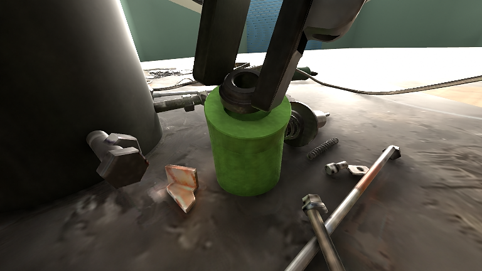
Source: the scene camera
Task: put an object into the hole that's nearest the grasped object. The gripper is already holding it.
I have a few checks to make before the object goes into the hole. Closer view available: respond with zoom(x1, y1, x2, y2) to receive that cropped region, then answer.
zoom(190, 50, 290, 150)
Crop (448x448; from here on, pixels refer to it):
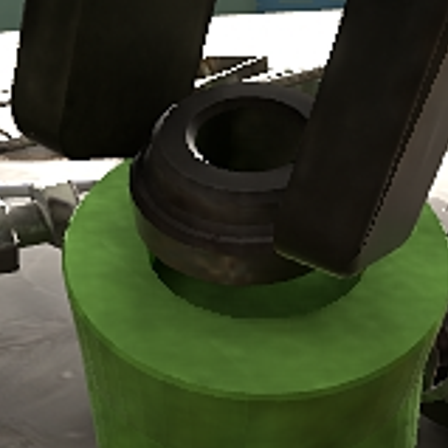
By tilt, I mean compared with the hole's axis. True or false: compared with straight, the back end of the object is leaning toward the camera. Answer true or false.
true
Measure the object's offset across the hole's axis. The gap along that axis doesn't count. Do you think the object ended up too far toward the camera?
No
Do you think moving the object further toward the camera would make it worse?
No
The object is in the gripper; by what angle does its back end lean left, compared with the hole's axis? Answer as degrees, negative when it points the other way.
1.4
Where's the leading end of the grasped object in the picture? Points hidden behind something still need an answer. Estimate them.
[247, 209]
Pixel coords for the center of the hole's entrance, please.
[258, 238]
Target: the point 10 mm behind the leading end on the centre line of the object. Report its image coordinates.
[248, 133]
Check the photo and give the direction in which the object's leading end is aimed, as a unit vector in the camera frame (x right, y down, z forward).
[0.01, 0.56, 0.83]
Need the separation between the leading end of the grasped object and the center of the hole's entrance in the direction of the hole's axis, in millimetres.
3.6
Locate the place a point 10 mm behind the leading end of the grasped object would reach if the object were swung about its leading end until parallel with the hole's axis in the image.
[251, 130]
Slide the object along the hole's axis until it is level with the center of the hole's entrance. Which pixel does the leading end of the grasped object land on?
[245, 233]
